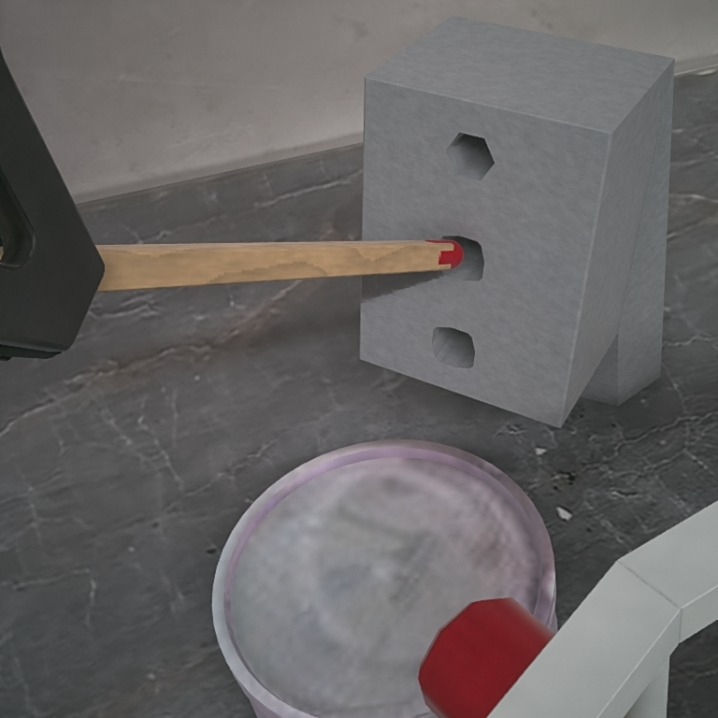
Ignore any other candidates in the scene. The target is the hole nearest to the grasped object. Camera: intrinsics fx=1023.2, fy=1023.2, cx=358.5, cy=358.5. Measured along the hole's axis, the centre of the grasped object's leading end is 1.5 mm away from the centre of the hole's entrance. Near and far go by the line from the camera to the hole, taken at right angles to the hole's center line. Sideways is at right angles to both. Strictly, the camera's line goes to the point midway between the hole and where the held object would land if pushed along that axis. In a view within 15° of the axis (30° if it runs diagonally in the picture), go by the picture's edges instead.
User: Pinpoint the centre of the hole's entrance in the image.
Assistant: [461, 258]
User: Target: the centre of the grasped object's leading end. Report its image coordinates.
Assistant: [455, 254]
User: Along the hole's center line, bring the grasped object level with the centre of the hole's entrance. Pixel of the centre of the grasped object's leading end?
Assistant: [458, 251]
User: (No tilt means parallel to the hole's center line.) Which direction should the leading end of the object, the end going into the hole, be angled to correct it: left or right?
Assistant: left
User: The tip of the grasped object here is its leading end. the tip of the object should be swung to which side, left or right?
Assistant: left
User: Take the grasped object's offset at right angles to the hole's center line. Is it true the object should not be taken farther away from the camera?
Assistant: No
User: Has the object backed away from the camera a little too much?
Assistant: No
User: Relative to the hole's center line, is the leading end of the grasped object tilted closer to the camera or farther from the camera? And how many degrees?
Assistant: farther, 16°
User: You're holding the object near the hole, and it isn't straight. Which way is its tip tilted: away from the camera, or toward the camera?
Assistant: away
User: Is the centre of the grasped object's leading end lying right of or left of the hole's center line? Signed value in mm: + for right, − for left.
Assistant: -2
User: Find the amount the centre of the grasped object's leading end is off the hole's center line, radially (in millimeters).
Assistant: 2 mm
